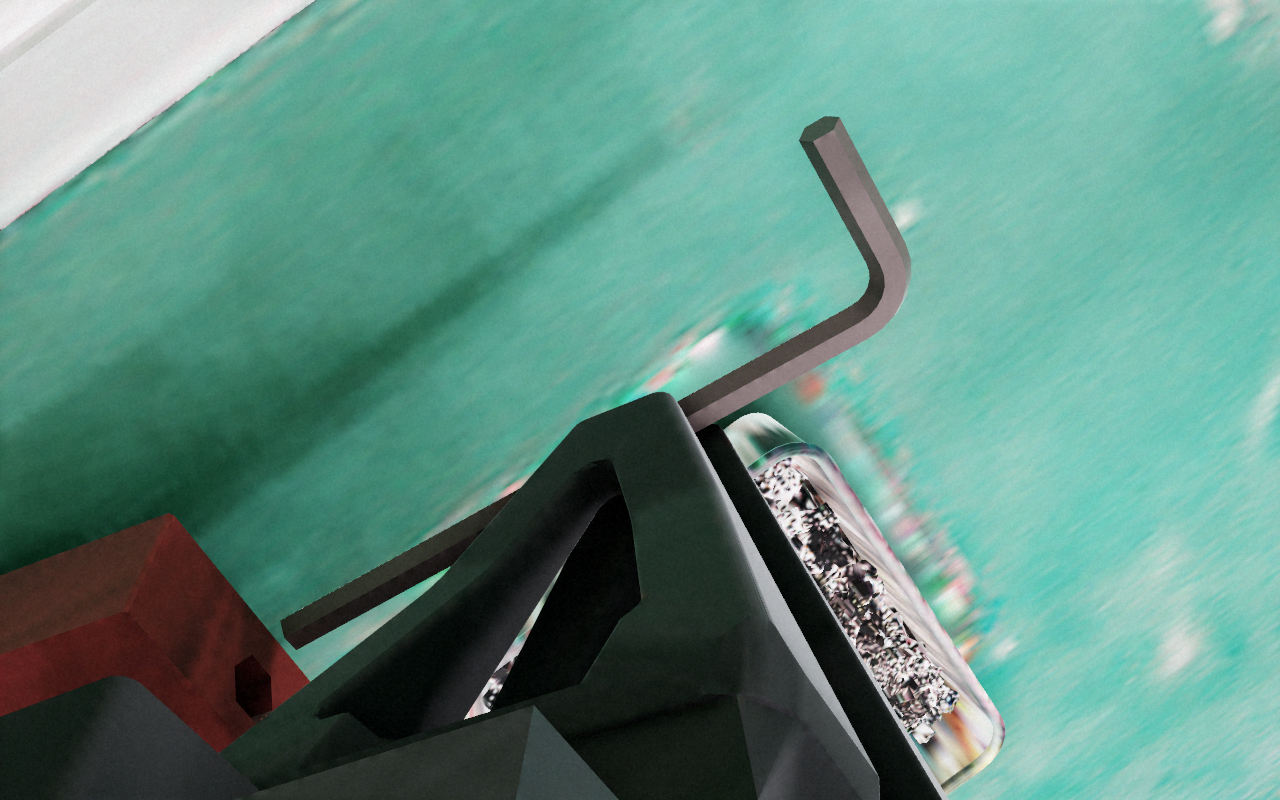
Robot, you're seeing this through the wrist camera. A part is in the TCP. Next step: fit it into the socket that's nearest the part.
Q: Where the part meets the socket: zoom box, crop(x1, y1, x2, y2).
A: crop(170, 480, 490, 800)
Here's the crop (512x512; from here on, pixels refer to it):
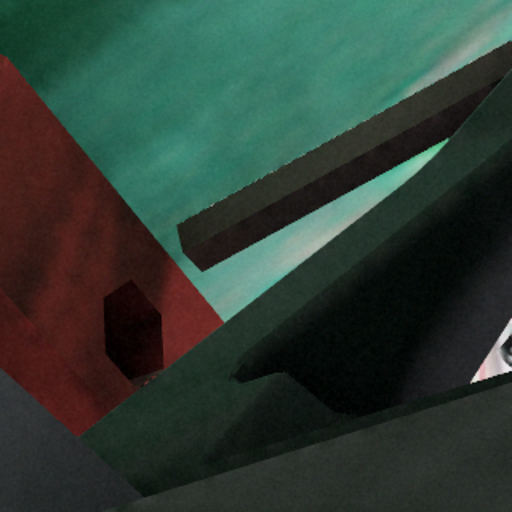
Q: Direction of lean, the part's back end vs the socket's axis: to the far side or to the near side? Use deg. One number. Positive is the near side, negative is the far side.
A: -3
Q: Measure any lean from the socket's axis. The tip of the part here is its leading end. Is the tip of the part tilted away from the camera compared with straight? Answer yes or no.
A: no
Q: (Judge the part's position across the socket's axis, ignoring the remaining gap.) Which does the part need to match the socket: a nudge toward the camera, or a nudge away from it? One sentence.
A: It needs a nudge toward the camera.
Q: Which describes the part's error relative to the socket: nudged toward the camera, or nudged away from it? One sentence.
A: It's nudged away from the camera.
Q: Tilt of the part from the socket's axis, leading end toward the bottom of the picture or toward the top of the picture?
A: down
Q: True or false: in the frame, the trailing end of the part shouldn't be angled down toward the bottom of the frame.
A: False
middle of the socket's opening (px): (134, 333)
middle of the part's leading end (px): (195, 244)
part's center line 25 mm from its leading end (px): (434, 113)
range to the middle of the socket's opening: 20.1 cm
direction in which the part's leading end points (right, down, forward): [-0.86, 0.48, 0.18]
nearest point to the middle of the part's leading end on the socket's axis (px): (202, 311)
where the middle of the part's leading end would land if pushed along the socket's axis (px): (127, 267)
